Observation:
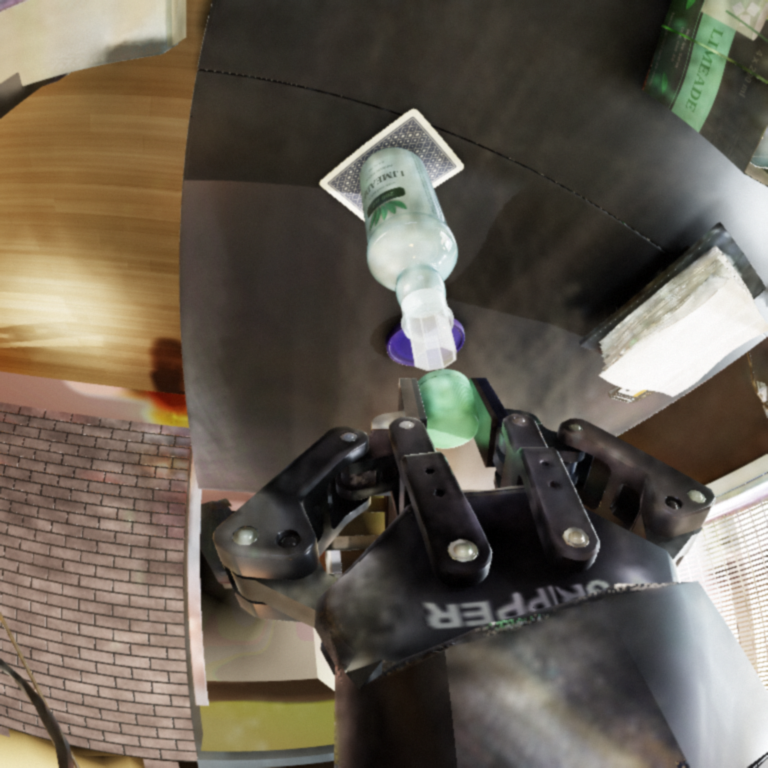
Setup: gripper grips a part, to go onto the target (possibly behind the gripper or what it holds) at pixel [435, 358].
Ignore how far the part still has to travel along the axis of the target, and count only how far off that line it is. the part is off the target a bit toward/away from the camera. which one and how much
away, 1.9 mm
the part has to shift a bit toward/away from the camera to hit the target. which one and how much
toward, 1.9 mm
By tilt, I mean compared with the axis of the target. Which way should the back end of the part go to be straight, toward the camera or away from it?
Away from the camera, by 18°.
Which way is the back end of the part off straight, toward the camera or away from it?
Toward the camera, by 18°.
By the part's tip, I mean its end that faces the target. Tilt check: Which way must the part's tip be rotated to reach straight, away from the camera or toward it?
The tip must be rotated 18° toward the camera.
